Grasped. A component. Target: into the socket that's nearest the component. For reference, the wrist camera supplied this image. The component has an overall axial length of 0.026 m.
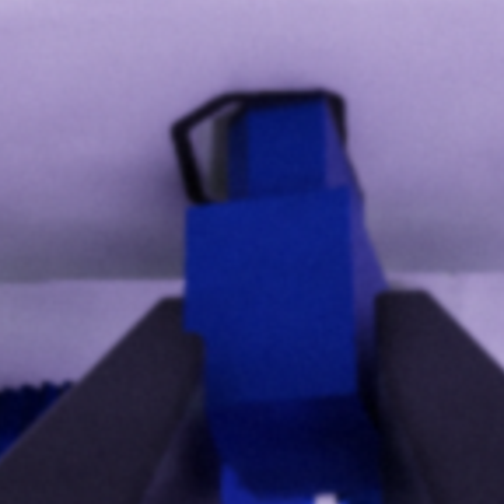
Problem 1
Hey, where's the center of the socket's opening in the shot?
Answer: (262, 162)

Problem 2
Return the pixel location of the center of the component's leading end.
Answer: (296, 151)

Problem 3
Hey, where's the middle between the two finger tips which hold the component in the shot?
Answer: (312, 325)

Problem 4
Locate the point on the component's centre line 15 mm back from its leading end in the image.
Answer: (299, 317)

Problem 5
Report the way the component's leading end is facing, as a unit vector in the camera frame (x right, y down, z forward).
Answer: [0.00, -0.90, 0.43]

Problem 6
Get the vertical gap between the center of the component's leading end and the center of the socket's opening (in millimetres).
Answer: 0.7

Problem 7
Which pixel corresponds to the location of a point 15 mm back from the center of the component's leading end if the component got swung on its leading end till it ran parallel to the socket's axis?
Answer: (297, 321)

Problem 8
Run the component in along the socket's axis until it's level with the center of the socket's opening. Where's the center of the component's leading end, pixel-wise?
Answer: (296, 144)

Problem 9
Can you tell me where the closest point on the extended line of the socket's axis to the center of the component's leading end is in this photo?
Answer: (262, 170)

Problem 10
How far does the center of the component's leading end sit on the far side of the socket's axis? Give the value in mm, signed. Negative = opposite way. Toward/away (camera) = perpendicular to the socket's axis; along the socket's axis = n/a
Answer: -3.2

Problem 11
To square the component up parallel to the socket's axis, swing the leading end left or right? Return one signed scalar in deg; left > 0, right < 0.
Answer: -1

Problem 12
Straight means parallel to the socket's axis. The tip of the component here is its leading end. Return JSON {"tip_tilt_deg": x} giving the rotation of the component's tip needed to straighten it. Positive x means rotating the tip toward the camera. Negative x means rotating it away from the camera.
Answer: {"tip_tilt_deg": 3}

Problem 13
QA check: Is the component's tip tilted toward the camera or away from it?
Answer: The tip is tilted 3° away from the camera.
